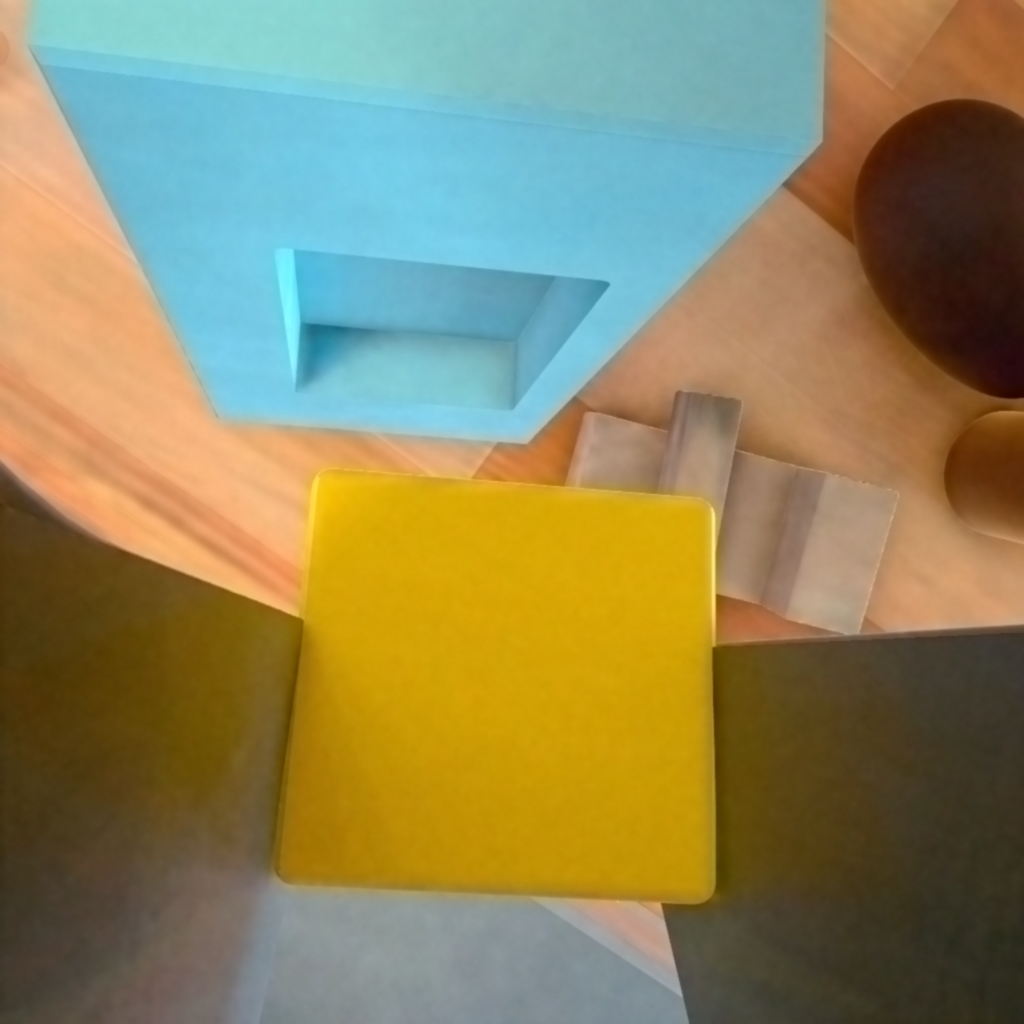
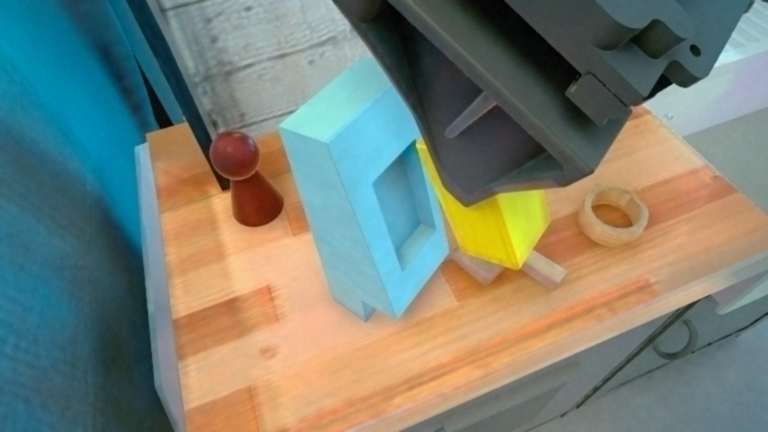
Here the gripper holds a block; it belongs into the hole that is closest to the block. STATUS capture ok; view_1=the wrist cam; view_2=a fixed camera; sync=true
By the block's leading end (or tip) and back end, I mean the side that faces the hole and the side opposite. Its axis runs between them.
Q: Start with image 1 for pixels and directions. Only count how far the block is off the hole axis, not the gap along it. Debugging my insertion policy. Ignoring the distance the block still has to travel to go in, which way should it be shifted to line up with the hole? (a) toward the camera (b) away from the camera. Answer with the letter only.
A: b
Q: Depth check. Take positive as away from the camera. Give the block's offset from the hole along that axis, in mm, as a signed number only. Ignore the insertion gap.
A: -24.8
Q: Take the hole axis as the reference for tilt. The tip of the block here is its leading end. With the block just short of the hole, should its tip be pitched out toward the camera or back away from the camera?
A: Out toward the camera
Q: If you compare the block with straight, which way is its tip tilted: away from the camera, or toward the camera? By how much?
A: Away from the camera, 10 degrees
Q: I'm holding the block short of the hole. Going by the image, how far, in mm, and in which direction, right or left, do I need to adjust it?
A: 7.8 mm, left
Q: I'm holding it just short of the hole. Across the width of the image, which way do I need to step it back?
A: To the left.
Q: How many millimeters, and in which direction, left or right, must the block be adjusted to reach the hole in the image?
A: 7.8 mm, left
